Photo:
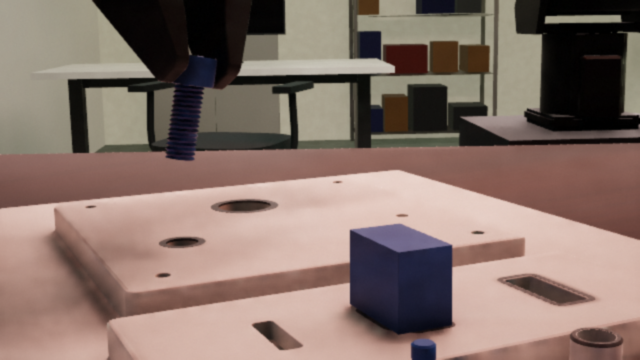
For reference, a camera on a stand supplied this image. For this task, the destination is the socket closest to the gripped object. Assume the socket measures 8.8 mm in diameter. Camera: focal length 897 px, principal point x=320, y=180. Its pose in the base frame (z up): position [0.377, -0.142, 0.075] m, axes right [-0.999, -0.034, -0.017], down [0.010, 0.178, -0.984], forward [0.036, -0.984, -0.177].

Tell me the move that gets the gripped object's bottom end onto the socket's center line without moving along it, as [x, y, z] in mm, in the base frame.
[0.3, -0.2, 0.0]

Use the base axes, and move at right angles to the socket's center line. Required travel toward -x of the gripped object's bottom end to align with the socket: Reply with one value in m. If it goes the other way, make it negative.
-0.0003

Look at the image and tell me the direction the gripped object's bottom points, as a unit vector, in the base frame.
[0.16, 0.08, -0.98]

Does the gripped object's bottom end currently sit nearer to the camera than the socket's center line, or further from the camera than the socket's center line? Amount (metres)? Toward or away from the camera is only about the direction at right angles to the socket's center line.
Nearer, 0.0003 m

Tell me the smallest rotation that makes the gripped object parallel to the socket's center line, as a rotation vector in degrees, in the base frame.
[-4, 9, 0]

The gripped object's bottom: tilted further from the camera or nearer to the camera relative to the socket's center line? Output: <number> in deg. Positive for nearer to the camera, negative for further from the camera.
3

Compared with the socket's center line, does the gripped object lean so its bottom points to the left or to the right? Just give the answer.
Left

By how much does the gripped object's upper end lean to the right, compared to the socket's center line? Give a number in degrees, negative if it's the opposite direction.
10

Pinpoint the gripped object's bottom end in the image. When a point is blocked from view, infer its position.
x=179, y=158

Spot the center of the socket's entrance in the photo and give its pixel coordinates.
x=182, y=242

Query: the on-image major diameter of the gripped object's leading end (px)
30 px

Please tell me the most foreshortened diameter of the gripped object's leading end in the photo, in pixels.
3 px

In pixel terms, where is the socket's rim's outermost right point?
x=198, y=241

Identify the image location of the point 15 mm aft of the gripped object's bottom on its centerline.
x=186, y=103

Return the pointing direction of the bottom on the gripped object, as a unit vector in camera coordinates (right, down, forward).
[-0.14, 0.98, 0.10]

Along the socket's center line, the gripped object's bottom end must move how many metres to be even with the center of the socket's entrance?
0.0232 m

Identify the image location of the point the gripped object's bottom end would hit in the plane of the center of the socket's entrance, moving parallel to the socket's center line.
x=183, y=242

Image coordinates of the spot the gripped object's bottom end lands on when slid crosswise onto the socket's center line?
x=178, y=158
